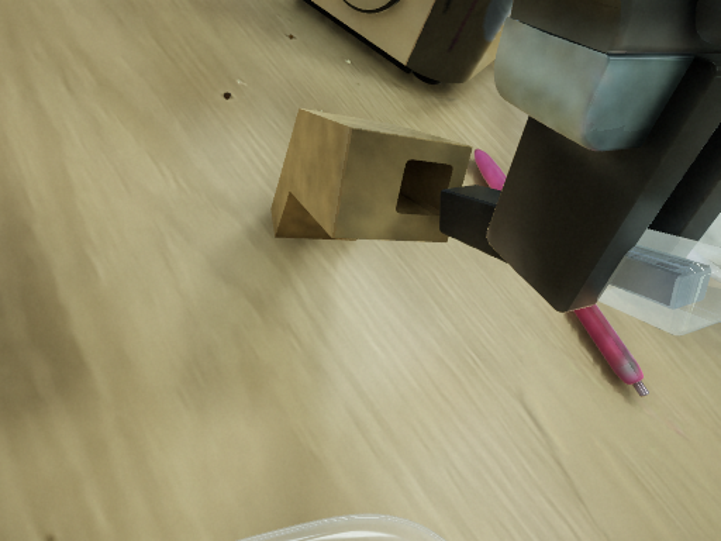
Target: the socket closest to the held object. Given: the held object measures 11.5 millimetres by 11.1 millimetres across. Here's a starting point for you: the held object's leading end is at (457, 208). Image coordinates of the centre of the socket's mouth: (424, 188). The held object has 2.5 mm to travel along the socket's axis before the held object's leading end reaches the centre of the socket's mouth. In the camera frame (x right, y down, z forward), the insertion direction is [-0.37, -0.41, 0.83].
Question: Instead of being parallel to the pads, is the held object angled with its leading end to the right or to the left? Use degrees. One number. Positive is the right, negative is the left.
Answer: 0

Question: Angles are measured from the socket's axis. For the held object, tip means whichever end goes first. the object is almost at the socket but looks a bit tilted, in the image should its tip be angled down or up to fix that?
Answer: its tip should be angled up.

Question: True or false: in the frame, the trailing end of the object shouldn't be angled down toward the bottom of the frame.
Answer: False

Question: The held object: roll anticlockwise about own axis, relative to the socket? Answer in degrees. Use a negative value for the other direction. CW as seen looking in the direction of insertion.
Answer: 12

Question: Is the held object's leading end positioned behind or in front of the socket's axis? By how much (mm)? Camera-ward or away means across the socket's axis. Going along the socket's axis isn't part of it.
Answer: behind, 10 mm

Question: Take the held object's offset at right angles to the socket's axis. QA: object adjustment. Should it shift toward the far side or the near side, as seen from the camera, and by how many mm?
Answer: Near side, 10 mm

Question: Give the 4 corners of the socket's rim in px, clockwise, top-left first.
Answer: (406, 158), (454, 164), (440, 216), (394, 213)

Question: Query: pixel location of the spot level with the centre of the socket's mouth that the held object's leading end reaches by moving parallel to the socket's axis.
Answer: (451, 205)

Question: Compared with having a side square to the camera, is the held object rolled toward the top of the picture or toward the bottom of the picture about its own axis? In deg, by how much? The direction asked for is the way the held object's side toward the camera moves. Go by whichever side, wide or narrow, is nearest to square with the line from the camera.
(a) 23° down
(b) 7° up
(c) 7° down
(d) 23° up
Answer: a

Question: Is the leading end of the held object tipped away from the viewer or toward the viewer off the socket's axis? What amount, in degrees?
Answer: away, 2°

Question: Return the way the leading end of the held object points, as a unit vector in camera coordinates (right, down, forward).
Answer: [-0.37, -0.33, 0.87]

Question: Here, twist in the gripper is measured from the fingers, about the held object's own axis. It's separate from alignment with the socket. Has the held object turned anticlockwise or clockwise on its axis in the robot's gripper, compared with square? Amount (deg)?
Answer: anticlockwise, 1°

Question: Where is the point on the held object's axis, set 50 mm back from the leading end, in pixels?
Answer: (651, 274)
